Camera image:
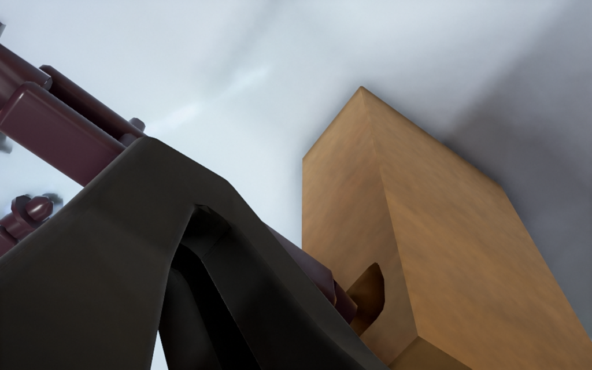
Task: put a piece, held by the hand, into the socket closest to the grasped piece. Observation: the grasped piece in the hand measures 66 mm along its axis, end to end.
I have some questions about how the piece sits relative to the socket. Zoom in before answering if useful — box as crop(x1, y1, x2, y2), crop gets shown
crop(250, 200, 420, 370)
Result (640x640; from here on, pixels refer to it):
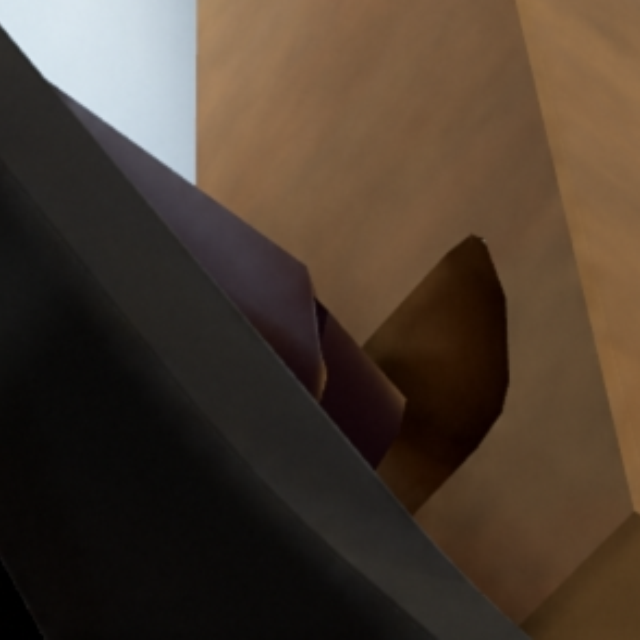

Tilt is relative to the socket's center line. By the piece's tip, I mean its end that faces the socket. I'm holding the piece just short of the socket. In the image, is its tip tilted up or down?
Down

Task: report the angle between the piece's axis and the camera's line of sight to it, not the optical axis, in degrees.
62 deg

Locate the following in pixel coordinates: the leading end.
(355, 445)

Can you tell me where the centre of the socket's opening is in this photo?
(417, 391)

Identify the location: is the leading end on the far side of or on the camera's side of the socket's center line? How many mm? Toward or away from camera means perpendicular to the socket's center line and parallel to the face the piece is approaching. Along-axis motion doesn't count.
far side, 2 mm

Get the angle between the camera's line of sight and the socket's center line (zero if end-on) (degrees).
66 deg

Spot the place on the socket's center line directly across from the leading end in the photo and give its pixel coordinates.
(410, 386)

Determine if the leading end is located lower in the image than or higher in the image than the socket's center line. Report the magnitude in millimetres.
lower, 3 mm

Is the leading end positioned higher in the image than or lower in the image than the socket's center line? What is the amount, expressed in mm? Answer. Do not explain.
lower, 3 mm

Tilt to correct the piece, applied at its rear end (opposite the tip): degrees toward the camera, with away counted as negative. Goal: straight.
-5°

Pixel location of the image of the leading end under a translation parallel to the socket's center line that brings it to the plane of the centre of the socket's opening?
(362, 449)

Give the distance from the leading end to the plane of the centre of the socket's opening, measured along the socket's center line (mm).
0 mm

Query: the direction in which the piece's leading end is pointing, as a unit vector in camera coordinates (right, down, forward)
[0.76, 0.57, 0.32]
